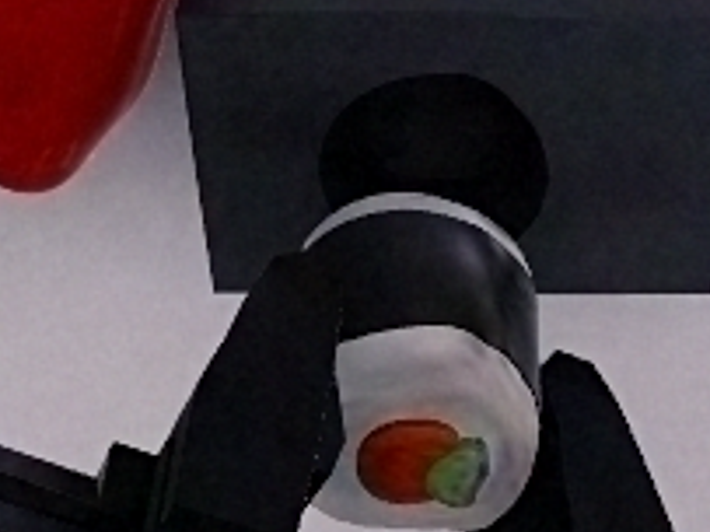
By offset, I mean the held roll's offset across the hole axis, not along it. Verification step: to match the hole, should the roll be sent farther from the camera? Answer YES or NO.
YES
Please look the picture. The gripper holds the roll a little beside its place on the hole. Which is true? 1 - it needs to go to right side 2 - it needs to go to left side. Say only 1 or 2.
1
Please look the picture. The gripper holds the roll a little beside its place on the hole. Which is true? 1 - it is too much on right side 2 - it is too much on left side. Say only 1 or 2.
2
